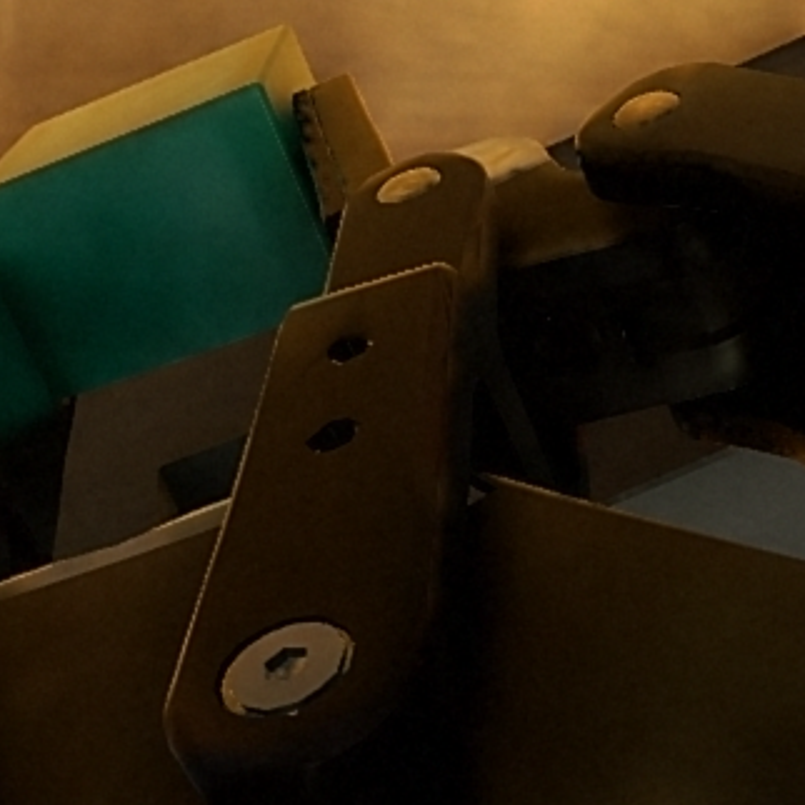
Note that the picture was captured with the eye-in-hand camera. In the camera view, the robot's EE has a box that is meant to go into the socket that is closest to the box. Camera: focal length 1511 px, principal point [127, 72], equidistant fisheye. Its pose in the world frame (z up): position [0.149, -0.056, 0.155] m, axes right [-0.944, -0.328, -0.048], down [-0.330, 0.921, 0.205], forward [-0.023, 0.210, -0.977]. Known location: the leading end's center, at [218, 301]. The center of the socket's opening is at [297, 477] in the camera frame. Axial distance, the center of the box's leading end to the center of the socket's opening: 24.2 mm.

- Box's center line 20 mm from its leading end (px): [144, 138]
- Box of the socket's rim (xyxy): [148, 365, 464, 602]
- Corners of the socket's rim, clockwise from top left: [159, 466], [424, 365], [464, 487], [148, 602]
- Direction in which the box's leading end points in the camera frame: [0.41, 0.90, 0.12]
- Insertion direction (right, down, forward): [0.40, 0.90, 0.17]
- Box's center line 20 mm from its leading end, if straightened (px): [146, 139]
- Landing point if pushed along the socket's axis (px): [298, 480]

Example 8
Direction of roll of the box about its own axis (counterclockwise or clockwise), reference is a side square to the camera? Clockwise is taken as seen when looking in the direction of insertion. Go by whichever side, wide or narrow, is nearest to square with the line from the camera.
Clockwise

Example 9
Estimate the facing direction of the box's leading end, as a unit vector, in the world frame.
[-0.69, 0.72, 0.05]

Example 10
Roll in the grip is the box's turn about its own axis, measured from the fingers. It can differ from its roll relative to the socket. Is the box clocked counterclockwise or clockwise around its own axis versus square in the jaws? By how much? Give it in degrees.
Clockwise, 7.7°

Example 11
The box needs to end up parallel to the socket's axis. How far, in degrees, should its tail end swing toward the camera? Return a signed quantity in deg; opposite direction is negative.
2.8

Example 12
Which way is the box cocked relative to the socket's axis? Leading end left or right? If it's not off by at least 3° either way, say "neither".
neither

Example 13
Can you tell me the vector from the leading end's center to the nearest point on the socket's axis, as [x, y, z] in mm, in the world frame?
[0.1, 0.1, -1.0]

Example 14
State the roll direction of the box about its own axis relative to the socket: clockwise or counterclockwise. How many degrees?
Clockwise, 8.4°
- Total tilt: 2.8°
